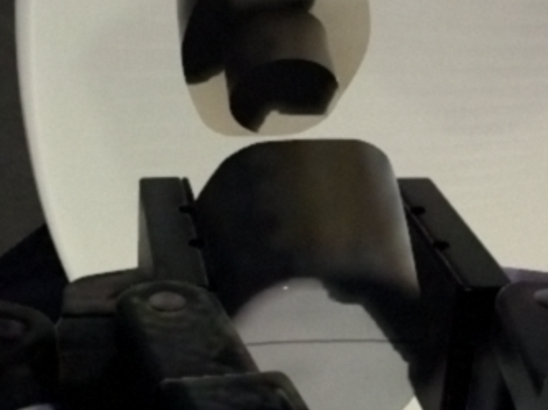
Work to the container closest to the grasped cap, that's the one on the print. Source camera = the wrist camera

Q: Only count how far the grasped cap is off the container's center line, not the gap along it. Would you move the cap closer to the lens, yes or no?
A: No
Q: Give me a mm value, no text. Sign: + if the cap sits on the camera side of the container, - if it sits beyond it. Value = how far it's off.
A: 4
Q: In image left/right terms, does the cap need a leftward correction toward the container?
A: No
